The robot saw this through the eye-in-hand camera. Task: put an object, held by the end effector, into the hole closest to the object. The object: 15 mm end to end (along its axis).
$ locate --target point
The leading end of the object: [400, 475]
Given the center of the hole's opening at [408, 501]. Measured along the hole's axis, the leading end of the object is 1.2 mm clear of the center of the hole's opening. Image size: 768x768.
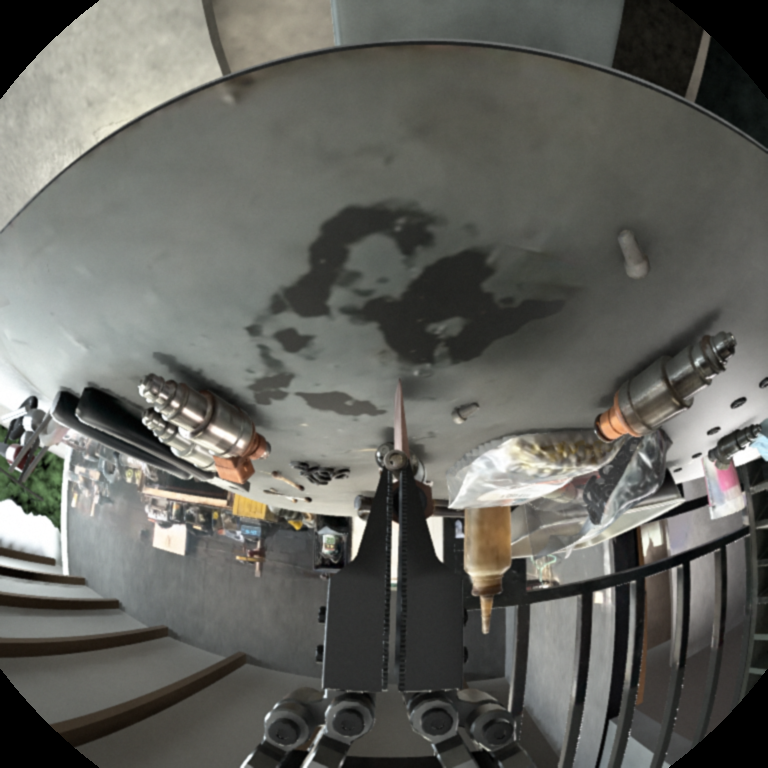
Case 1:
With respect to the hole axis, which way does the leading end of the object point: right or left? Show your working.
Leading end at [400, 475]
10 mm back along its center line: [397, 465]
If it were straight, that would be at [404, 467]
The difference has a component of 7.4 px left
At about 3.64 px/mm, that's 7.4 / 3.64 = 2.0 mm
Its tail end leans asin(2.0 / 10) = 12° that way, so its leading end points right
=> right
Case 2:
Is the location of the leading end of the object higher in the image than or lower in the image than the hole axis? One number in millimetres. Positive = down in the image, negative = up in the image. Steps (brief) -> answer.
Leading end at [400, 475], hole at [408, 501]
Gap along the axis ≈ 1.2 mm
Pushed straight in, it lands at [399, 476]
Its miss has a component of 25.5 px up in the image
Scale that way ≈ 3.22 px/mm
Offset = 25.5 / 3.22 = 7.9 mm
=> -7.9
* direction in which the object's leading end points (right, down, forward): [0.12, 0.53, 0.84]
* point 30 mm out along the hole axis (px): [430, 482]
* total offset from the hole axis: 8.3 mm
